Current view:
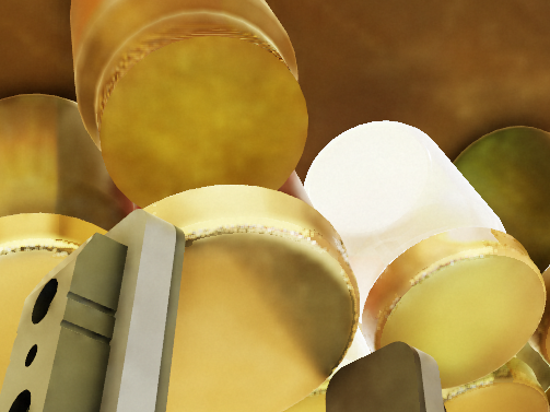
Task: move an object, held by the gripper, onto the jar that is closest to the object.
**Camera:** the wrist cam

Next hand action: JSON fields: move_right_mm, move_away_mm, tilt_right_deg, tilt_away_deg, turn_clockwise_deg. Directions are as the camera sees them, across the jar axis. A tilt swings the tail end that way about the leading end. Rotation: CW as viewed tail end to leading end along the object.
{"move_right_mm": 7.7, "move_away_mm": -16.4, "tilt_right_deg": 1, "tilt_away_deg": 0, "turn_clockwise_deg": 0}
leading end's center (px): (217, 299)
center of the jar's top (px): (207, 136)
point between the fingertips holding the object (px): (265, 332)
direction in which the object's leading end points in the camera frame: [-0.24, -0.54, 0.81]
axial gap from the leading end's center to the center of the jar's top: 30.4 mm
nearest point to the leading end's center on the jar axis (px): (236, 218)
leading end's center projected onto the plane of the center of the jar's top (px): (192, 209)
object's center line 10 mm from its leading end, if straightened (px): (227, 335)
